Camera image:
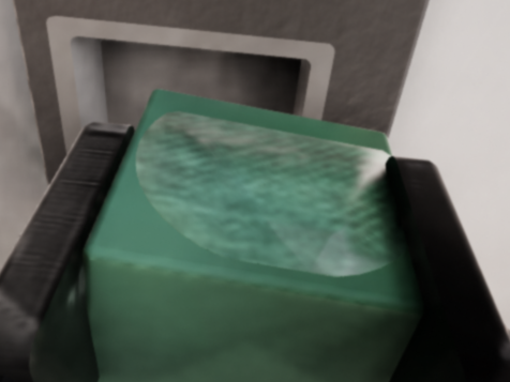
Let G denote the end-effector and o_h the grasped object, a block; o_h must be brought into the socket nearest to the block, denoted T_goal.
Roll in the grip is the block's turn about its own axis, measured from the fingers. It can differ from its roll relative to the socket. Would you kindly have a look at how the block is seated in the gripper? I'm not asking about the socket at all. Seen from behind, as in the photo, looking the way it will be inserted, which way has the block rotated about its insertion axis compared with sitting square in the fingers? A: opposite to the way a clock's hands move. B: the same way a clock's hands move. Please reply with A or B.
B

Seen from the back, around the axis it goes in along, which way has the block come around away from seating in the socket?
Clockwise

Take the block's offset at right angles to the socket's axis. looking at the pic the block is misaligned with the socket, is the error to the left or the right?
to the right
